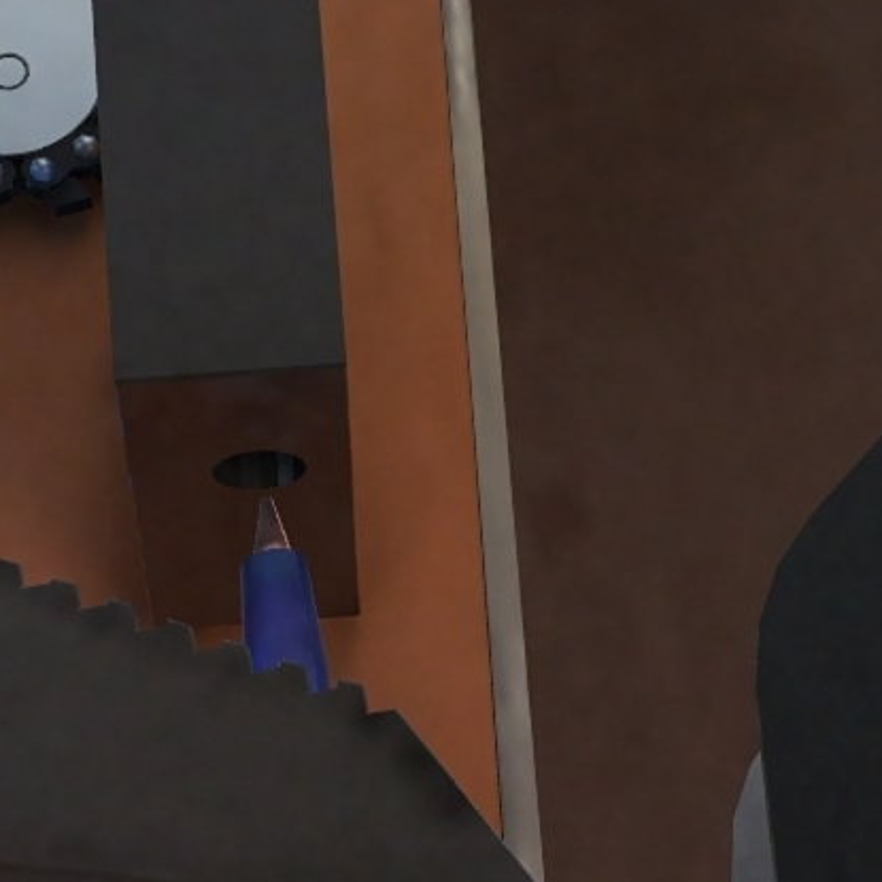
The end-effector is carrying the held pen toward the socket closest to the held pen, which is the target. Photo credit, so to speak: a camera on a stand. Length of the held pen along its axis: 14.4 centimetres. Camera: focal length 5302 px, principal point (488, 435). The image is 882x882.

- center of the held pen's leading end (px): (266, 499)
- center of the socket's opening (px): (259, 470)
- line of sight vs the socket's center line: 67°
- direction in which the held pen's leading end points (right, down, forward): [-0.13, -0.87, 0.47]
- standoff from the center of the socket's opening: 3.5 mm
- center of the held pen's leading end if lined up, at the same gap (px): (261, 499)
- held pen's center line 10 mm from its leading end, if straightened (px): (271, 583)
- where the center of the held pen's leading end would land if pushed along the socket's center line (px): (264, 469)
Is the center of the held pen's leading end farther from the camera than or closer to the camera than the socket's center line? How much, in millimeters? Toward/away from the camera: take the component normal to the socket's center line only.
0.0 mm
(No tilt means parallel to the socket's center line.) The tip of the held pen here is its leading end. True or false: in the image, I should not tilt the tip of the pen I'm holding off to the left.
True
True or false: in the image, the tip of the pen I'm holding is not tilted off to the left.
False
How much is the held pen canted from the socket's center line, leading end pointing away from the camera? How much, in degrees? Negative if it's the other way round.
5
